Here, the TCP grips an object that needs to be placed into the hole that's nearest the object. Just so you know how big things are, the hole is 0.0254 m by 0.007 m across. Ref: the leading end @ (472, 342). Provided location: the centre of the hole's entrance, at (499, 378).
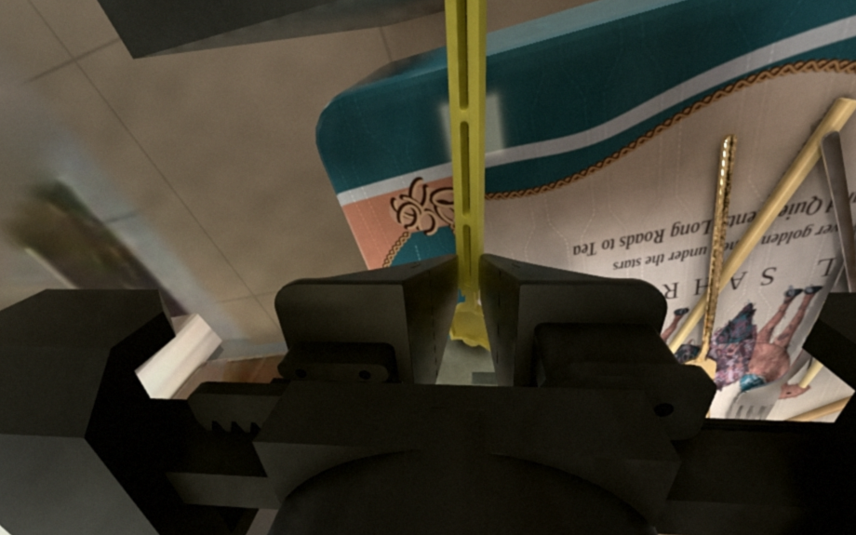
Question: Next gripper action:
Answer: Tilt the object's rear end 4° left, pivoting on its leading end. Turn it 18° counterclockwise, as seen from its rear end. Shift the object 11.1 mm right and 15.2 mm closer to the camera. Then push it straight in.

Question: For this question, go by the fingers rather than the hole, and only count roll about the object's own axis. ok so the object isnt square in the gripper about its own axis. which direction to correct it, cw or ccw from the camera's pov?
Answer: ccw

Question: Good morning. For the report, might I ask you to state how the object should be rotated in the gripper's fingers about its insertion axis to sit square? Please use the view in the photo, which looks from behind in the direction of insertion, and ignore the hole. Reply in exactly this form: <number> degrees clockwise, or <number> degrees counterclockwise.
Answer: 20 degrees counterclockwise

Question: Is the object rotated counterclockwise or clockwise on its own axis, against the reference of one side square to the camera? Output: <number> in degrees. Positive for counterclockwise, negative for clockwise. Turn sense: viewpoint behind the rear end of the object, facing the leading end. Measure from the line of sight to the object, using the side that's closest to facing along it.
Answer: -22

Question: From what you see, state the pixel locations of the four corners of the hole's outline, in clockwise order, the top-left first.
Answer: (471, 371), (527, 372), (528, 385), (471, 384)

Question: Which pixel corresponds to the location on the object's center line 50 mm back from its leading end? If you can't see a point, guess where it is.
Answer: (470, 256)

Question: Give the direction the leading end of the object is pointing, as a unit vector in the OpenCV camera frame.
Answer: [0.06, 0.80, 0.60]

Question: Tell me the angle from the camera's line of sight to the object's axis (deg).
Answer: 42°

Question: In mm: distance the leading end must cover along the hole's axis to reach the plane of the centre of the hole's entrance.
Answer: 8.3 mm

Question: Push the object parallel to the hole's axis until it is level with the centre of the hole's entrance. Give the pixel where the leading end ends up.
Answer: (473, 354)

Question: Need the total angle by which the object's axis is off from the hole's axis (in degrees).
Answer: 4°
